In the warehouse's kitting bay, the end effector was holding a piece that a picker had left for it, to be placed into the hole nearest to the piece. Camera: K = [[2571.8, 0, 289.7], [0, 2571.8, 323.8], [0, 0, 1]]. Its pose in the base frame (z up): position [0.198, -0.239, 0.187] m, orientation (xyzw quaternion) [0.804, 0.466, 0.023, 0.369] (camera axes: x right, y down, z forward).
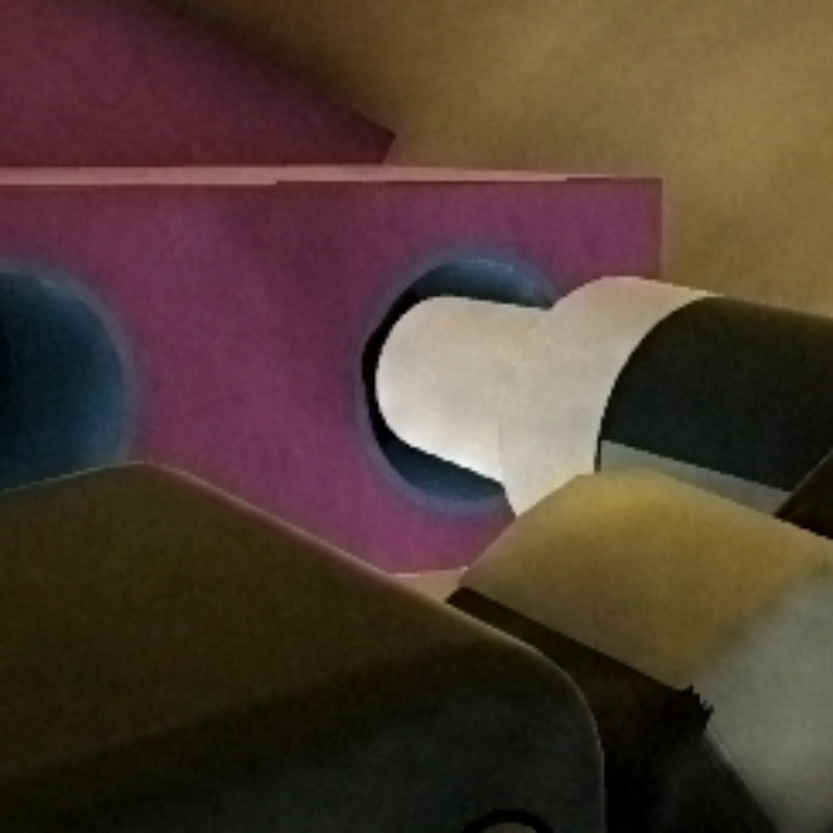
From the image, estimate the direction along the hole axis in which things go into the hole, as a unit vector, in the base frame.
[0.00, -0.85, -0.53]
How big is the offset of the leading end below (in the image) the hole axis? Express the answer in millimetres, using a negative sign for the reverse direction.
-0.6
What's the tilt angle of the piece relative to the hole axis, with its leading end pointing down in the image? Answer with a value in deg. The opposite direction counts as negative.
-4
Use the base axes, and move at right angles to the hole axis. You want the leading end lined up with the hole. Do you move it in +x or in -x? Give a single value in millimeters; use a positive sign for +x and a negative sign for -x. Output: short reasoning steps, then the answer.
Move down in the image ≈ 0.6 mm, along [0.62, -0.42, 0.66]
Move away from the camera ≈ 12.1 mm, along [0.78, 0.33, -0.53]
x: 0.6 × 0.62 + 12.1 × 0.78 = 9.8 mm
So: 9.8
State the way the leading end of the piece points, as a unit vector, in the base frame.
[-0.16, -0.86, -0.48]
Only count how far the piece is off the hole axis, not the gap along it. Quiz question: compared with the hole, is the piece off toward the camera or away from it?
Toward it
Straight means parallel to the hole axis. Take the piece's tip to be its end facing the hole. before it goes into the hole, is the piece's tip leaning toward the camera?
yes
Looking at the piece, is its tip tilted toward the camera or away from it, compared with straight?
toward
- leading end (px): x=380, y=356
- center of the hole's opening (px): x=471, y=380
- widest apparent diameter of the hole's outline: 244 px
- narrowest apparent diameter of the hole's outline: 202 px
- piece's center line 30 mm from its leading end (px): x=691, y=441
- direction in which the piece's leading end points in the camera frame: [-0.60, -0.16, 0.79]
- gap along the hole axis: 6.5 mm
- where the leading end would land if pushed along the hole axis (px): x=333, y=348
